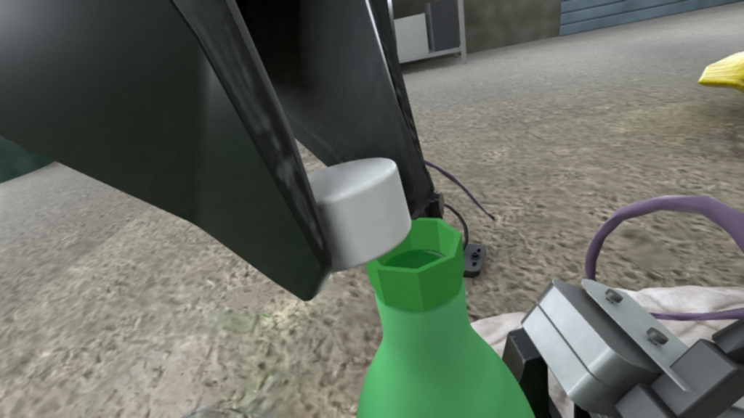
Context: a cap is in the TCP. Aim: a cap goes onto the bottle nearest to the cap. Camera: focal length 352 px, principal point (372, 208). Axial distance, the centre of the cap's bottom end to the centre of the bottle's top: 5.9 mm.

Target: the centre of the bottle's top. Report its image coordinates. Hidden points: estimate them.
(411, 241)
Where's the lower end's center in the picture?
(349, 239)
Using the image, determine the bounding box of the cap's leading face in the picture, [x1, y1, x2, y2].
[287, 211, 411, 276]
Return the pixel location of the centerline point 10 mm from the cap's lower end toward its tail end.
(336, 200)
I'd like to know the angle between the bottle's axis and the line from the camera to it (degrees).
56.4
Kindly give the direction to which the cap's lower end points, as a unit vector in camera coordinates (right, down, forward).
[0.27, 0.90, 0.33]
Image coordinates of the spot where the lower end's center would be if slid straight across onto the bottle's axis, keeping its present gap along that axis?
(407, 221)
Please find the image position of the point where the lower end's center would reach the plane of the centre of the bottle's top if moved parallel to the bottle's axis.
(354, 259)
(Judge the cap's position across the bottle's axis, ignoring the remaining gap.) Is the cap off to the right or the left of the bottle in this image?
The left
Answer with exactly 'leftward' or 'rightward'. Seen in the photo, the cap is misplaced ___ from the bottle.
leftward
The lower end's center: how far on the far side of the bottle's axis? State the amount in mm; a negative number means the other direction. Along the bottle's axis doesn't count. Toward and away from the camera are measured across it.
-2
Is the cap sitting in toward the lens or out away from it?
in
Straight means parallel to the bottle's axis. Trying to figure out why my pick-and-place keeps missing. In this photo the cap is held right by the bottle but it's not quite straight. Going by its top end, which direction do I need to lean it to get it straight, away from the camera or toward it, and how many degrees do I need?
Toward the camera, 7.5°
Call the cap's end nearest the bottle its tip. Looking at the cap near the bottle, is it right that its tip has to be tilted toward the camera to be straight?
No
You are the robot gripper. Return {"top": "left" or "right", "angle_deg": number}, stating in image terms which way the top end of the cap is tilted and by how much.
{"top": "left", "angle_deg": 4.1}
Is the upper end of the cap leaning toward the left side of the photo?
Yes
